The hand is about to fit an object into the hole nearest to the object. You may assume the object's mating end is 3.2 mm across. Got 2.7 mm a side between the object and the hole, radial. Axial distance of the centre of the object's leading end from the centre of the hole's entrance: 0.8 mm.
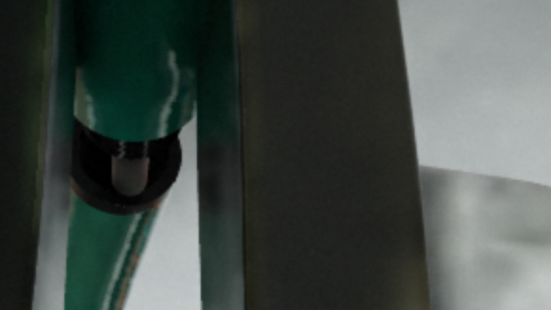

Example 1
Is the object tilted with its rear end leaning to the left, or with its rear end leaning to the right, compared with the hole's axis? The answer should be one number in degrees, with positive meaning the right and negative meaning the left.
-5
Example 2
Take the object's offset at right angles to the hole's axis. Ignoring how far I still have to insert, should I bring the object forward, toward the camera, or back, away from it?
I should bring it back.
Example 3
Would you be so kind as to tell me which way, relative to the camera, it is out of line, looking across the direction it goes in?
Toward the camera
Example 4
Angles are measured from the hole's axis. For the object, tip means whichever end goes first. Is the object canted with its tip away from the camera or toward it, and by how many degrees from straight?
Tip away from the camera, 7°
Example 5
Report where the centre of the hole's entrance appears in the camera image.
(122, 150)
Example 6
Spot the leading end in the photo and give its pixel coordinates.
(129, 179)
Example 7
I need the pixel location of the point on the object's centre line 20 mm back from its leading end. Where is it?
(133, 87)
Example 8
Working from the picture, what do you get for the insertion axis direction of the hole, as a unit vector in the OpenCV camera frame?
[-0.10, 0.47, 0.88]
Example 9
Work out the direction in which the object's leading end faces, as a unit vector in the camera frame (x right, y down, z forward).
[0.03, 0.39, 0.92]
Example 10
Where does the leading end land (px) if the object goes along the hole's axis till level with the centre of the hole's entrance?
(128, 183)
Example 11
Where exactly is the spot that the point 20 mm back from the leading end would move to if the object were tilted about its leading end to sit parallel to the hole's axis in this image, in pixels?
(165, 67)
